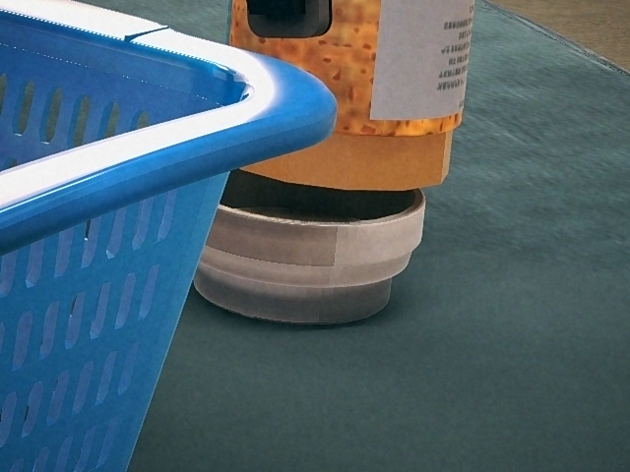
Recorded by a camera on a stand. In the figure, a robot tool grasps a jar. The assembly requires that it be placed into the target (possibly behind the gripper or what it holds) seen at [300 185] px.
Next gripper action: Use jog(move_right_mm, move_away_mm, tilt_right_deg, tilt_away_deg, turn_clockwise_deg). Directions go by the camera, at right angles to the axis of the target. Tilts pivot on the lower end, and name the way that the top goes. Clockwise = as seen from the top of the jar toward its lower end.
jog(-9.4, -4.7, 0, -4, 0)

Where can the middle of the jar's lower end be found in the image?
[336, 164]

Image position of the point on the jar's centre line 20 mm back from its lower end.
[342, 94]

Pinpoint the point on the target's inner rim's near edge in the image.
[296, 220]

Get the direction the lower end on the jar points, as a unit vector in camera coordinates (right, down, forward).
[-0.09, 0.97, 0.23]

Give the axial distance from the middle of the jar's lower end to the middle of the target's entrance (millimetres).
5.8

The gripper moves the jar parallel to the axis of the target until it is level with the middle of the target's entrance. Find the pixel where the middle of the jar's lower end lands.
[334, 184]

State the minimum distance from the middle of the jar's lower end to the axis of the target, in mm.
10.4
